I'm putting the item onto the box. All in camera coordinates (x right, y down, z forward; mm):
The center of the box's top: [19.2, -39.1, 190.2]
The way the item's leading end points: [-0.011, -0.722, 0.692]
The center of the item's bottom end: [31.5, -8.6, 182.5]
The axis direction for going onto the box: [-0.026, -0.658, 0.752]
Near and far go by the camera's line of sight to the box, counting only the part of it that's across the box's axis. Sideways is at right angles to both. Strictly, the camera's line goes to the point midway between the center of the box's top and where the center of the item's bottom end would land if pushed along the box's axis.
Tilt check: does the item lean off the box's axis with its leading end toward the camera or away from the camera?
Toward

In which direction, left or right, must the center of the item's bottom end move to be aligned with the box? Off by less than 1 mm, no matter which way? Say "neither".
Left

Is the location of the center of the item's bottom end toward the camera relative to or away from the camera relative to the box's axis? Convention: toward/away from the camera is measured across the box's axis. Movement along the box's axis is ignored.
Away

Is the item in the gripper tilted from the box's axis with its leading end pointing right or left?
Right
